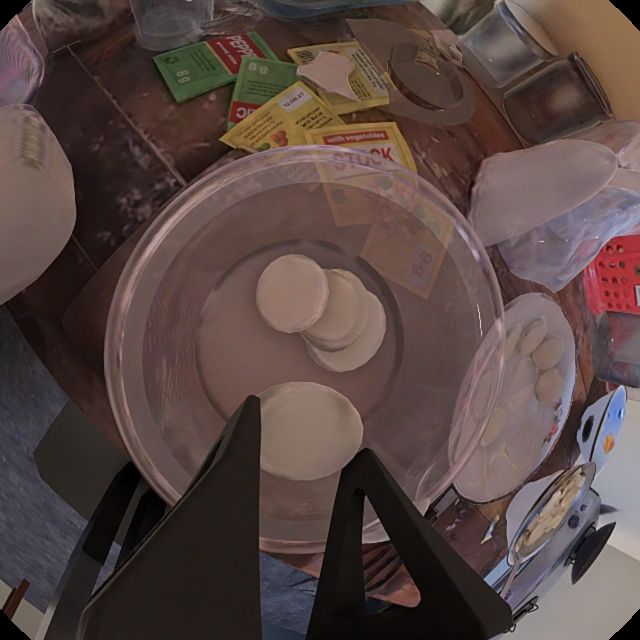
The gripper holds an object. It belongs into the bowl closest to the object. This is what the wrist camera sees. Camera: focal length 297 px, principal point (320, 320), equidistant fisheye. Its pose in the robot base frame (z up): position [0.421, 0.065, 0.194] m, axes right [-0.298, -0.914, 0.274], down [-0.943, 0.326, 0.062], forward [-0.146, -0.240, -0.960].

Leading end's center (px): (301, 431)
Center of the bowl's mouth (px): (350, 378)
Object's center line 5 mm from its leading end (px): (304, 437)
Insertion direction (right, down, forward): [-0.27, -0.06, 0.96]
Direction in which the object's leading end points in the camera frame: [-0.25, -0.09, 0.96]
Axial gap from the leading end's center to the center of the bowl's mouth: 2.4 mm
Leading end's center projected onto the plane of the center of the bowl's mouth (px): (300, 428)
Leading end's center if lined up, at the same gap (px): (352, 379)
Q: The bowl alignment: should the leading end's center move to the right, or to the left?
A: Right
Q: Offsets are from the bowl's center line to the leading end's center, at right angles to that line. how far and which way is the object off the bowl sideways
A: 19.1 mm left
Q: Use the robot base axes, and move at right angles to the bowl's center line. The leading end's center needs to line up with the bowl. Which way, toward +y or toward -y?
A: -y
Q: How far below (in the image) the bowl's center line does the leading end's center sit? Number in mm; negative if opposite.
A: 18.2
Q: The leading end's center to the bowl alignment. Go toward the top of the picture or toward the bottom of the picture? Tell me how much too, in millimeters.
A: 18.2 mm up
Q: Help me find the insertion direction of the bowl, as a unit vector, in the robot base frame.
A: [0.00, 0.00, -1.00]
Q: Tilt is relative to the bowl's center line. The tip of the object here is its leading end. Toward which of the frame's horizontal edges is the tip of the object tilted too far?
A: Toward the top edge
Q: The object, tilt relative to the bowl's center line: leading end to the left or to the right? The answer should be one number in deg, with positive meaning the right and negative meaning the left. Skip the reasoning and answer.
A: 1.4
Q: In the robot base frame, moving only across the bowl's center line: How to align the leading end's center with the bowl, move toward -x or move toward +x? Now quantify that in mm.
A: 11.4 mm +x
